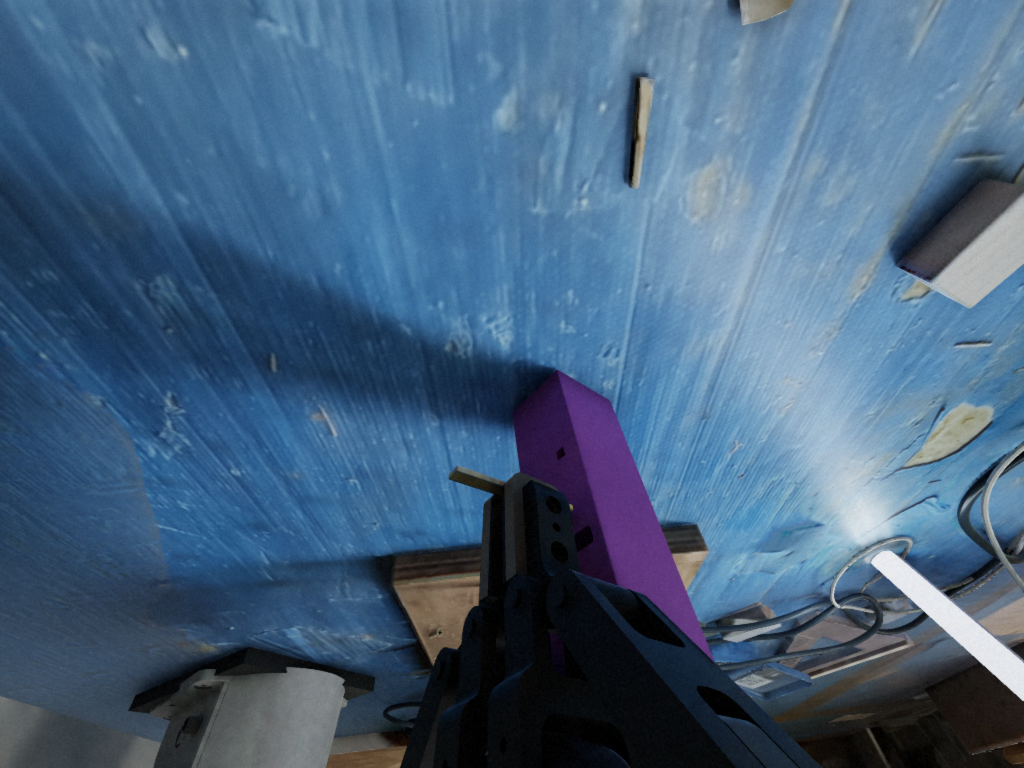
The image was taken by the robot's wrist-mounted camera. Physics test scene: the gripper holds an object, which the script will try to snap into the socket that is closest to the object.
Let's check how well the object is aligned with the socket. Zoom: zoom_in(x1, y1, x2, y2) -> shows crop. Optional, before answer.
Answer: zoom_in(510, 440, 660, 590)
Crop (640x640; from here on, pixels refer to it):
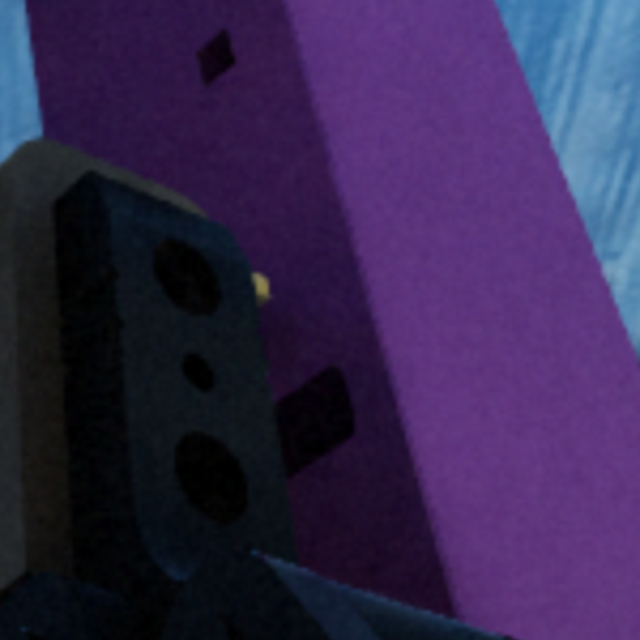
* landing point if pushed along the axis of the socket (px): [266, 309]
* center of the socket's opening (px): [302, 426]
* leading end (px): [253, 304]

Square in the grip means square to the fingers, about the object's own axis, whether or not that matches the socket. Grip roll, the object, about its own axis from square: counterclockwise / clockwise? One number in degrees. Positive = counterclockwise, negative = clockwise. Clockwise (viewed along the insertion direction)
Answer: -8

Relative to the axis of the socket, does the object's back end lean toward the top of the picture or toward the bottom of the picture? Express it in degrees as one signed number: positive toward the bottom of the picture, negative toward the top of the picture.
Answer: 2

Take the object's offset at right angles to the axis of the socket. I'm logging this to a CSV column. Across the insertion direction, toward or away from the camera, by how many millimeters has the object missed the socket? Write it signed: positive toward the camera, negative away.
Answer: -8.5
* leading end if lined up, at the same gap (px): [288, 421]

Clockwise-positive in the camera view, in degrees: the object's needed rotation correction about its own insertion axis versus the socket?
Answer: -9°

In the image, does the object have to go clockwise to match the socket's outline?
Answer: No.
